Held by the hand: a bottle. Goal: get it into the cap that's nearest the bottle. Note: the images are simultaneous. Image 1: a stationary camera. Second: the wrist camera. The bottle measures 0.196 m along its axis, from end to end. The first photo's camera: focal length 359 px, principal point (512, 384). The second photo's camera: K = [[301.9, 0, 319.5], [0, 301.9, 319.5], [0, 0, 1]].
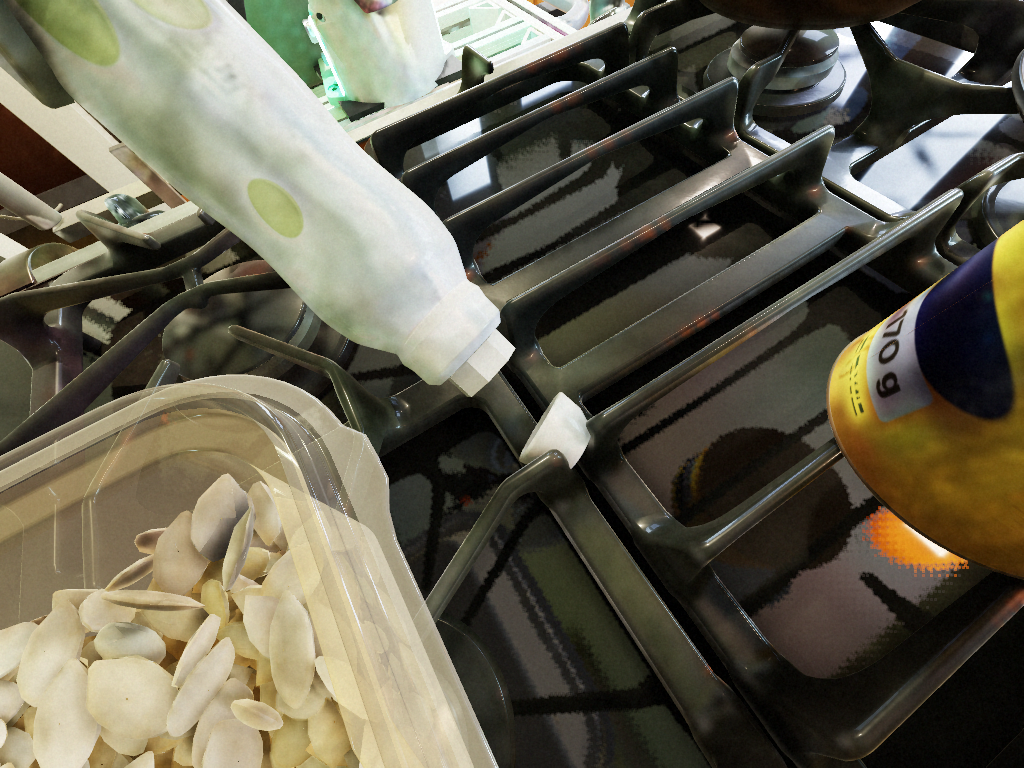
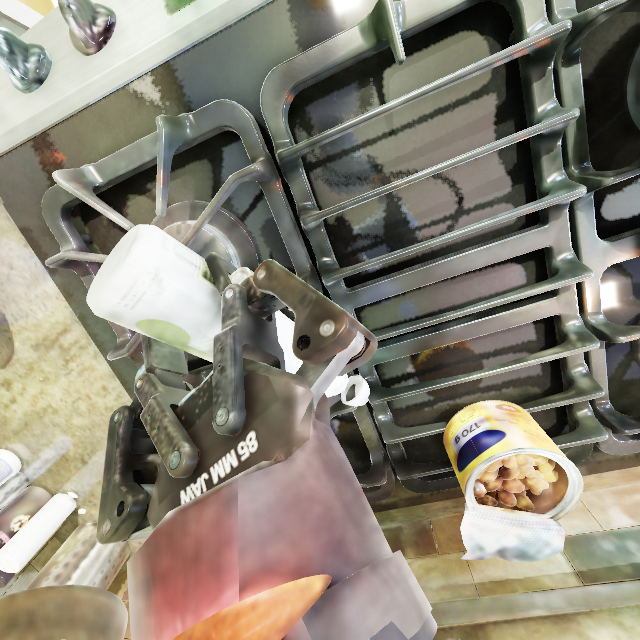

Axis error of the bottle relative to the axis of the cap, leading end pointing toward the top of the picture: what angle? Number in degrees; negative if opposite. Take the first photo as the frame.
-12

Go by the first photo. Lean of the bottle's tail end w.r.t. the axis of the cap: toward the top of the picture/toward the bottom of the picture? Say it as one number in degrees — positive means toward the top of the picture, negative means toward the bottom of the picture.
12

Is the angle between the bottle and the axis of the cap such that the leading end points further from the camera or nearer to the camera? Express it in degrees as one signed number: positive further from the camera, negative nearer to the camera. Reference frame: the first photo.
15

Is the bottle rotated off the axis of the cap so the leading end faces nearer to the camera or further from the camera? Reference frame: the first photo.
Further

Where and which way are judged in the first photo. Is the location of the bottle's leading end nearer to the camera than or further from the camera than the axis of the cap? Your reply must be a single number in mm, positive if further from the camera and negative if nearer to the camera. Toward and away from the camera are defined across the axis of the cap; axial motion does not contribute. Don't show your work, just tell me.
-9

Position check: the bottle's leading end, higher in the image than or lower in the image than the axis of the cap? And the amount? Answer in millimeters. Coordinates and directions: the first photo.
8 mm higher

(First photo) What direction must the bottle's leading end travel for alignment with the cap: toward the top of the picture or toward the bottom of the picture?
Down
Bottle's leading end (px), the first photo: (490, 372)
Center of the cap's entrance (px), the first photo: (538, 425)
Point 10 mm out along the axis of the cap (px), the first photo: (517, 412)
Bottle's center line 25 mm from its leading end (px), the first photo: (441, 325)
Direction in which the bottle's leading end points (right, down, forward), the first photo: [0.71, 0.68, 0.19]
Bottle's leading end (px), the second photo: (336, 381)
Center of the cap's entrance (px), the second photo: (350, 388)
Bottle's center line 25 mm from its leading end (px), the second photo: (320, 372)
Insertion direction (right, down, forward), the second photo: [0.75, 0.53, 0.40]
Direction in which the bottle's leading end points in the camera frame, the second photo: [0.60, 0.43, 0.68]
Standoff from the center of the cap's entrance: 26 mm
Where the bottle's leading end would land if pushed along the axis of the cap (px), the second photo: (356, 393)
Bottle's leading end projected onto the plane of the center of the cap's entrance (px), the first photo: (550, 409)

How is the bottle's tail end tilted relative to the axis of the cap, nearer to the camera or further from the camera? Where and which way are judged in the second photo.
Nearer

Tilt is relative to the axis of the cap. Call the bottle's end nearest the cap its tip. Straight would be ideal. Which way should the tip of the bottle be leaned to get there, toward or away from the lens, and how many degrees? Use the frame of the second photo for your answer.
Toward the lens, 19°
